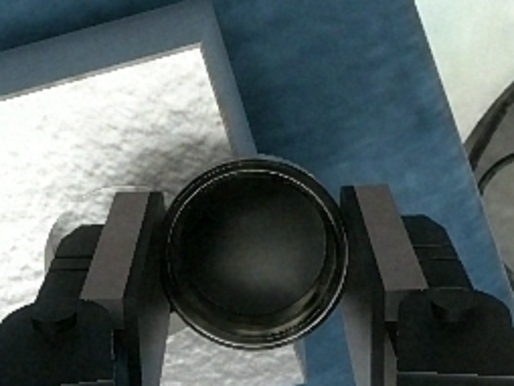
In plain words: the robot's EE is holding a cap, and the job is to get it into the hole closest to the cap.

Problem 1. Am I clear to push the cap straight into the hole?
No. Tilt the cap's rear end 16.0 degrees further from the camera, pivoting on its leading end. Shift the cap 1.82 cm to the left and 1.00 cm further from the camera. Then push it straight in.
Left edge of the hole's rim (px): [43, 256]
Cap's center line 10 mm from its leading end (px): [254, 253]
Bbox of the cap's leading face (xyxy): [165, 152, 342, 326]
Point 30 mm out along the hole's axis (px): [108, 375]
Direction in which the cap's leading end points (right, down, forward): [0.00, -0.09, 1.00]
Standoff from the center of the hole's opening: 0.57 cm
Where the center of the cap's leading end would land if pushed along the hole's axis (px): [253, 223]
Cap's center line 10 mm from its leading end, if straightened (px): [253, 272]
